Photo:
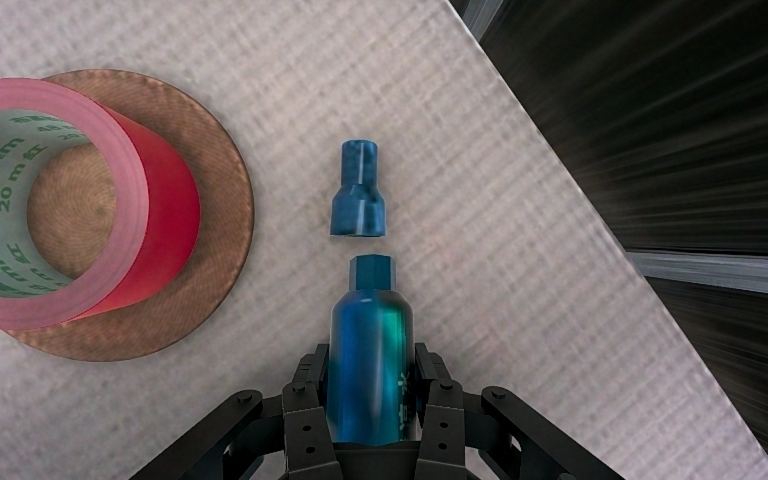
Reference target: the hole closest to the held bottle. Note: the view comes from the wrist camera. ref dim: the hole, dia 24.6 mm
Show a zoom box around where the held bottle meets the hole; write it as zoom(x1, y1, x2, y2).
zoom(220, 210, 480, 470)
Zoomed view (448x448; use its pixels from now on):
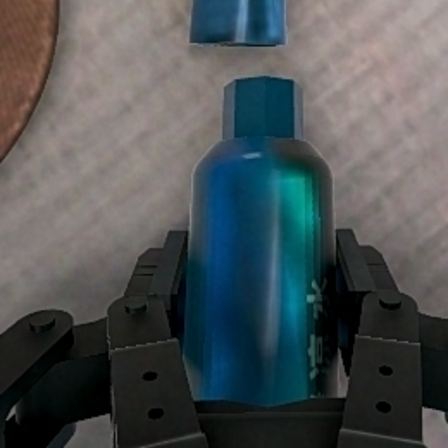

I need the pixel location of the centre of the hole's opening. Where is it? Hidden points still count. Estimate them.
(238, 45)

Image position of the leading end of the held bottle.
(263, 87)

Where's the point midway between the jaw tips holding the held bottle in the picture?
(260, 269)

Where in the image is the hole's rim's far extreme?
(239, 45)

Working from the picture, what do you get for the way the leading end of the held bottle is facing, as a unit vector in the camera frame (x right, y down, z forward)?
[0.00, -0.94, 0.34]

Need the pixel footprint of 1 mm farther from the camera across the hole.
0.1

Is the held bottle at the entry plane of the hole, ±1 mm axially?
No

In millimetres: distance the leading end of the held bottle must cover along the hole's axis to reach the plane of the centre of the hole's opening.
12.5 mm

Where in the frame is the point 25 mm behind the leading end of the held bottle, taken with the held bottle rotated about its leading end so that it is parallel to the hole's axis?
(262, 172)

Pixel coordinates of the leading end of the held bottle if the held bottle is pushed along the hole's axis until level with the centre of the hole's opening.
(264, 45)

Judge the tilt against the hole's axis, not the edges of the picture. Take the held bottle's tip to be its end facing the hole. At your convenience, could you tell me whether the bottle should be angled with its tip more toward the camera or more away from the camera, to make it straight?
Toward
